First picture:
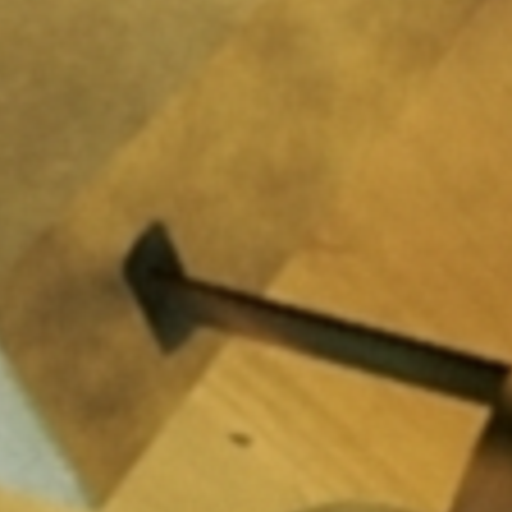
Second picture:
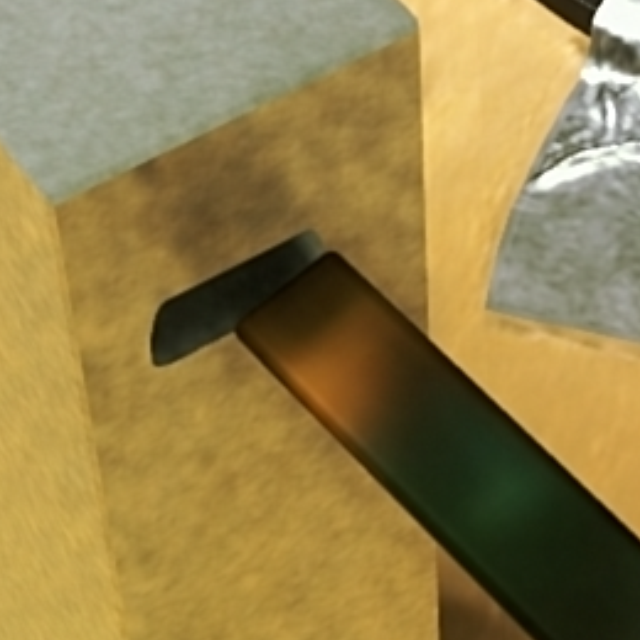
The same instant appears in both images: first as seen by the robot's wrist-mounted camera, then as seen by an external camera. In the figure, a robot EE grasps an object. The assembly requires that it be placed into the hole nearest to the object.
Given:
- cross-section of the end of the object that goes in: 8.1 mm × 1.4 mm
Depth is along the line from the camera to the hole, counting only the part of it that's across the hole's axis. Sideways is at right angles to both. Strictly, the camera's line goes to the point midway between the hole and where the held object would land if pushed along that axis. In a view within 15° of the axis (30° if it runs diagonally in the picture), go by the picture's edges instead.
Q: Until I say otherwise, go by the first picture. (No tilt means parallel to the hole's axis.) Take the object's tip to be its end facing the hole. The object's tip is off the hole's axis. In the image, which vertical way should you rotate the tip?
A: Down

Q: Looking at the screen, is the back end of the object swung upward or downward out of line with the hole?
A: downward

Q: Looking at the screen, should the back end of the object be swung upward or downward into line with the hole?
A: upward

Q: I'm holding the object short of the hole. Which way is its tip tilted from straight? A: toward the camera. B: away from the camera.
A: B

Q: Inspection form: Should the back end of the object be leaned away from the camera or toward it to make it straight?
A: The back end should be leaned 4° away from the camera.

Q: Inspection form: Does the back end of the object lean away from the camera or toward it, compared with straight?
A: The back end leans 4° toward the camera.

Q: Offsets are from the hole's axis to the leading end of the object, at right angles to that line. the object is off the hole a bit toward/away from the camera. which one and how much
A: toward, 2.4 mm

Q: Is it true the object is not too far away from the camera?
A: Yes

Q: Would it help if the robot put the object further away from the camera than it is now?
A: Yes

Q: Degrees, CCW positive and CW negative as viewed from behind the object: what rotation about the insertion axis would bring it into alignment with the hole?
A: -15°
